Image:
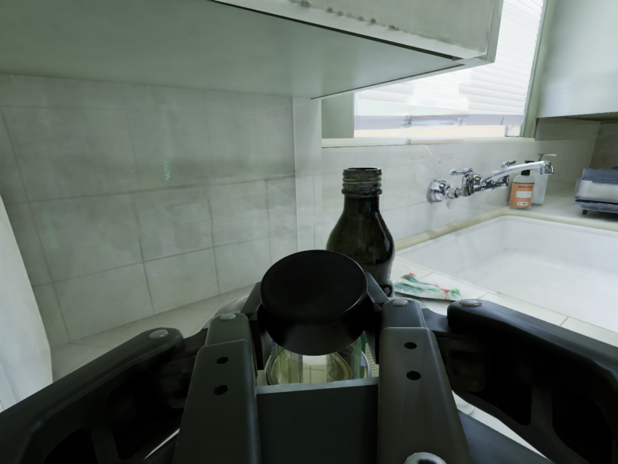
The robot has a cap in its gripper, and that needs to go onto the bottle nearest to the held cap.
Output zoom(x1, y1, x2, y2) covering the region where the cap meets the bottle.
zoom(230, 260, 390, 420)
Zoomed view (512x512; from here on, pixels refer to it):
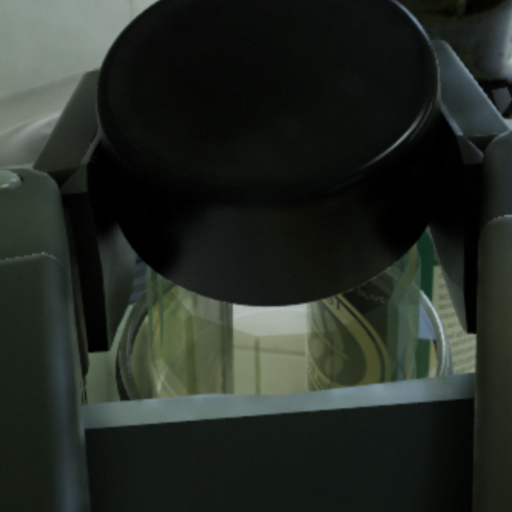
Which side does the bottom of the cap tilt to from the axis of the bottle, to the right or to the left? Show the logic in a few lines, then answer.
Bottom at (275, 162)
10 mm back along its center line: (269, 102)
If it were straight, that would be at (273, 88)
The difference has a component of 4.6 px to the left
At about 8.4 px/mm, that's 4.6 / 8.4 = 0.5 mm
Its tail end leans asin(0.5 / 10) = 3° that way, so its bottom points to the right
=> Right
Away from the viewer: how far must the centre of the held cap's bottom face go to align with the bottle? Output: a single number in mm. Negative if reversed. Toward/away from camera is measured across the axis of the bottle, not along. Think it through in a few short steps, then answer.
Bottom at (275, 162), bottle at (281, 246)
Gap along the axis ≈ 12.0 mm
Pushed straight on, it lands at (276, 245)
Its miss has a component of 0.4 px away from the viewer
Scale that way ≈ 4.94 px/mm
Offset = 0.4 / 4.94 = 0.1 mm
=> -0.1
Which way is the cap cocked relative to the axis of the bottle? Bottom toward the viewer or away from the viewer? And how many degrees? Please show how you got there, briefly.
If it were straight, the cap would be seen about 59° from end-on
It's seen about 43° from end-on
Its tail end leans 59 - 43 = 16° toward the viewer, so its bottom points away from the viewer
=> 16° away
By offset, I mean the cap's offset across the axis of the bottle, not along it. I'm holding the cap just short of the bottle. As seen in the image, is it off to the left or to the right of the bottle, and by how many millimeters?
To the left, 0.6 mm
